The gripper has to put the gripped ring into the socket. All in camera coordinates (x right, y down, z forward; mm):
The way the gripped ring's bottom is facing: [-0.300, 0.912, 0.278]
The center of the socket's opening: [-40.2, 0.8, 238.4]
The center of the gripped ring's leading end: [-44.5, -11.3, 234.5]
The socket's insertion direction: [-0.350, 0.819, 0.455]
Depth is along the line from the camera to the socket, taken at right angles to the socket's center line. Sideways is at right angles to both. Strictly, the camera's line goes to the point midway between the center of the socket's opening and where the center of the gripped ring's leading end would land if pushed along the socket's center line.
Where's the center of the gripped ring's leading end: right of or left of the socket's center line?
Left
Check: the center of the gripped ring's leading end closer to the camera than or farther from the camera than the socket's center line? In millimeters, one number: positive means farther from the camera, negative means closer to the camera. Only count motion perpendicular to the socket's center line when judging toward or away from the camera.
3
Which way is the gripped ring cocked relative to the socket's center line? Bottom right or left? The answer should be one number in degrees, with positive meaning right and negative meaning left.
2
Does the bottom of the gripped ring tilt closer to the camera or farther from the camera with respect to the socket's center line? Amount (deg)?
Closer, 12°
